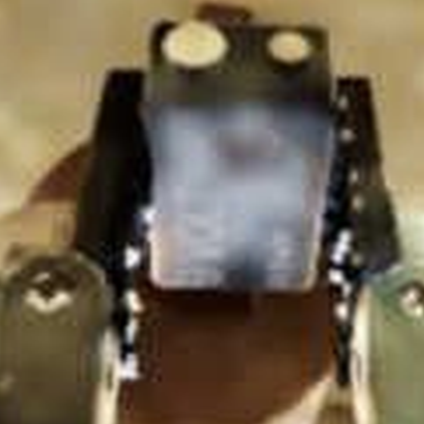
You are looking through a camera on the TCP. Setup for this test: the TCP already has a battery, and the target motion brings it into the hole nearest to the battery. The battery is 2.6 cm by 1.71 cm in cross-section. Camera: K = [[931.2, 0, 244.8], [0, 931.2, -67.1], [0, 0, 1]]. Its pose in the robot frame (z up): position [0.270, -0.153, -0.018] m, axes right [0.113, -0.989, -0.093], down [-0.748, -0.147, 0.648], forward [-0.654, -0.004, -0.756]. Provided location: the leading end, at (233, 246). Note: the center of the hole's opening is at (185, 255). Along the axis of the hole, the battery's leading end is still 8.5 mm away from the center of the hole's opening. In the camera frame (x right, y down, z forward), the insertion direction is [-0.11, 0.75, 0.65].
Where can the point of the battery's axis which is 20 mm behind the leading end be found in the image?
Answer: (236, 172)
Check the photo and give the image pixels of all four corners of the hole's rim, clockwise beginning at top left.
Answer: (118, 196), (268, 220), (258, 318), (95, 293)
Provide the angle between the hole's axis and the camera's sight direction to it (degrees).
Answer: 30
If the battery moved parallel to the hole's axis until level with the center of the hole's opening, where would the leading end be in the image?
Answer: (228, 271)
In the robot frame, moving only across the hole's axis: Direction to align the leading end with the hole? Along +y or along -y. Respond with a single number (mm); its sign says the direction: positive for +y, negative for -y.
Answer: 8
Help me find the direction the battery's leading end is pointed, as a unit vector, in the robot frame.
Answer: [-1.00, -0.08, 0.04]
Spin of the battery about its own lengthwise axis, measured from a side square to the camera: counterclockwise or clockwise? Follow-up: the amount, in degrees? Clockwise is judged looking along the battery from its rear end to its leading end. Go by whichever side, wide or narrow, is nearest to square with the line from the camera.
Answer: 1° counterclockwise
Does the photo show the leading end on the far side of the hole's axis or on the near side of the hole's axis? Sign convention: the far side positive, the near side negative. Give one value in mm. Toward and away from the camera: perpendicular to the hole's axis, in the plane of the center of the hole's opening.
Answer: -2
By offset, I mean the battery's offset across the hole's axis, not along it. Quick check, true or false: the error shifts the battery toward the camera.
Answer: True
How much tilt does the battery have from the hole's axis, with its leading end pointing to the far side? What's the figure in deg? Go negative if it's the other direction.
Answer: -2
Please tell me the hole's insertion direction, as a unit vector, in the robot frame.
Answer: [-1.00, 0.00, 0.00]
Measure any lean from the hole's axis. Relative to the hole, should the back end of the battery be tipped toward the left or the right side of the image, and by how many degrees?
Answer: Toward the right side, 5 degrees
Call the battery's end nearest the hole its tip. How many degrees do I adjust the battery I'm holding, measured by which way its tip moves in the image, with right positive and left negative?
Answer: -5°
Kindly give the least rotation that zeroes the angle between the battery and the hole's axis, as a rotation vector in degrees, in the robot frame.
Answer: [0, -2, -5]
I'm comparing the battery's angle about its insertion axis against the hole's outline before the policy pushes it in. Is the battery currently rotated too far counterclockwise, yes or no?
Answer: Yes.
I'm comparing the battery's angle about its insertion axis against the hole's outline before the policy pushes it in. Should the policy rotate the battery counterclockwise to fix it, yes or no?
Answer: No.
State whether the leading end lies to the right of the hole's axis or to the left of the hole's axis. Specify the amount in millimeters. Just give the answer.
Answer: 8 mm right
